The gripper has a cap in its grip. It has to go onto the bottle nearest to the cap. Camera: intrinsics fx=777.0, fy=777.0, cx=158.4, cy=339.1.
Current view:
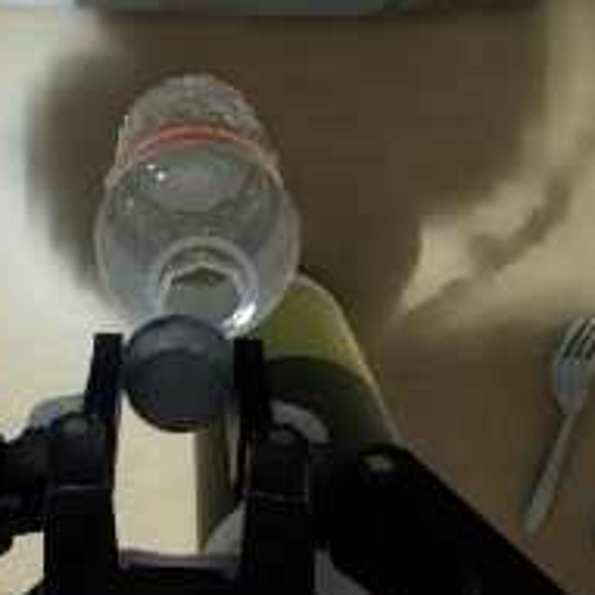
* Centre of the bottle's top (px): (203, 304)
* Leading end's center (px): (178, 366)
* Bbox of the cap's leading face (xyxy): [120, 314, 237, 414]
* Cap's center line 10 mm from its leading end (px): (178, 388)
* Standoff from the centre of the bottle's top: 15.4 mm
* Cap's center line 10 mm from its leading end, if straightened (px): (178, 386)
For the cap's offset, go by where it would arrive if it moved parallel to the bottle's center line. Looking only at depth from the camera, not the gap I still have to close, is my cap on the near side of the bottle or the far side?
It's on the far side.
